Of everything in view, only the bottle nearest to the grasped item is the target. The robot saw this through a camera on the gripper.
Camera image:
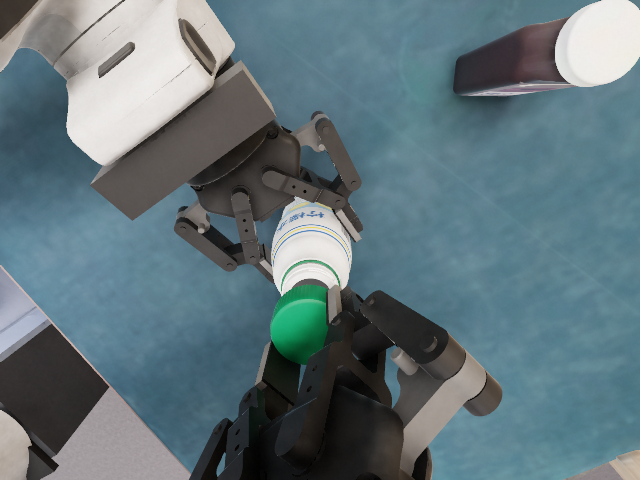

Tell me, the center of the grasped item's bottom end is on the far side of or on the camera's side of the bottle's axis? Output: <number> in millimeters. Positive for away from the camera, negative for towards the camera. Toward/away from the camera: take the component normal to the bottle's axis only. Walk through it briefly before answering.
Leading end at (310, 317), bottle at (310, 298)
Gap along the axis ≈ 11.4 mm
Pushed straight on, it lands at (310, 308)
Its miss has a component of 9.8 px away from the camera
Scale that way ≈ 1.5 px/mm
Offset = 9.8 / 1.5 = 6.5 mm
Answer: 6.5
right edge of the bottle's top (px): (339, 299)
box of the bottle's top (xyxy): [281, 271, 339, 323]
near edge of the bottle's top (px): (311, 271)
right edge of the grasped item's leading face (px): (346, 319)
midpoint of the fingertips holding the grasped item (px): (312, 330)
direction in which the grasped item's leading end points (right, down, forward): [0.03, -0.30, 0.95]
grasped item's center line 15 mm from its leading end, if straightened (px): (309, 331)
